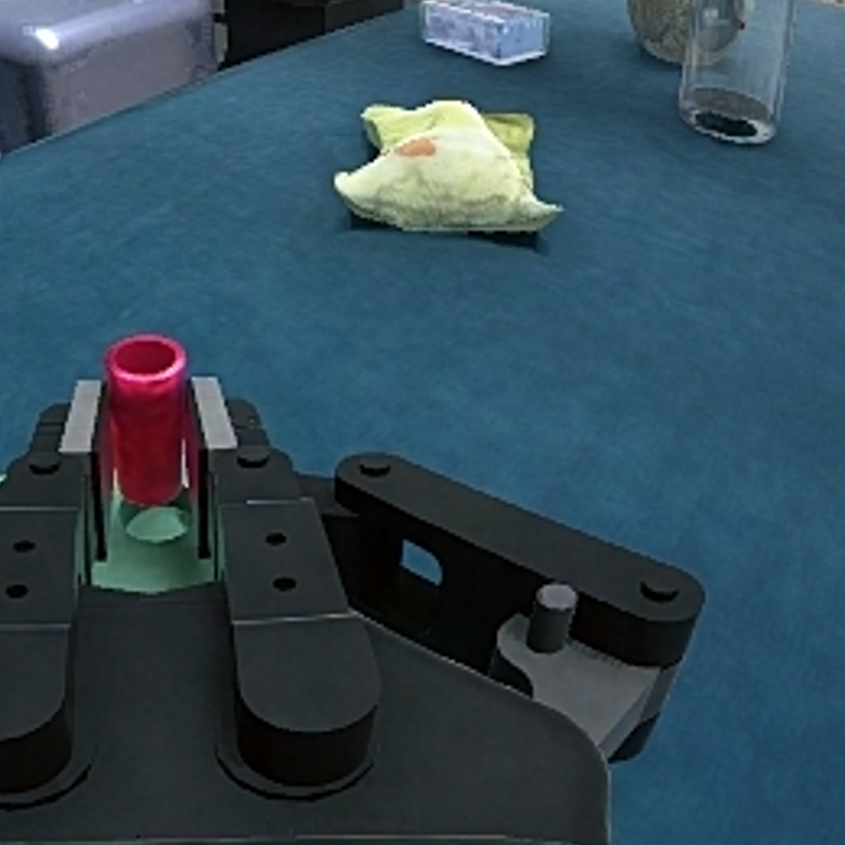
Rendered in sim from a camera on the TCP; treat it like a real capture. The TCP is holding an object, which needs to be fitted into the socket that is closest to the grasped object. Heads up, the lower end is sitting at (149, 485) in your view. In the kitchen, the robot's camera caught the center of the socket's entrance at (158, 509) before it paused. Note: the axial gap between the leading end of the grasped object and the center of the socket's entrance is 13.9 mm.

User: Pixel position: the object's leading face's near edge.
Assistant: (153, 508)

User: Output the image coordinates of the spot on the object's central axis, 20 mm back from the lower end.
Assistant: (147, 417)

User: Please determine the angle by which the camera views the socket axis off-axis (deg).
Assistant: 40

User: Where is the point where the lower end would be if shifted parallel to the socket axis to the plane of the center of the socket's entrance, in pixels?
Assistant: (156, 523)

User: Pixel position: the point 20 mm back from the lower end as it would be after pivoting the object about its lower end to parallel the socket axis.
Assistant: (139, 423)

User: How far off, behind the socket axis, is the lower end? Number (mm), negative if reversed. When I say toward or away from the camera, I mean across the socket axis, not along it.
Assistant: -4.1

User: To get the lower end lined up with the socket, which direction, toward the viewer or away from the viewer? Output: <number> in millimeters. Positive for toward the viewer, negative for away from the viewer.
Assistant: -4.1

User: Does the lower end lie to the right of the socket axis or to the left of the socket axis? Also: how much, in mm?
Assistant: 1.0 mm left

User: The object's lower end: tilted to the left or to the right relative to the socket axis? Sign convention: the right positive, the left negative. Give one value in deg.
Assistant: -5

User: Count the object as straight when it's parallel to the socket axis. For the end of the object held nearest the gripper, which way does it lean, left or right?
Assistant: right

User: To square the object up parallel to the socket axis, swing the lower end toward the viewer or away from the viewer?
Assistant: away
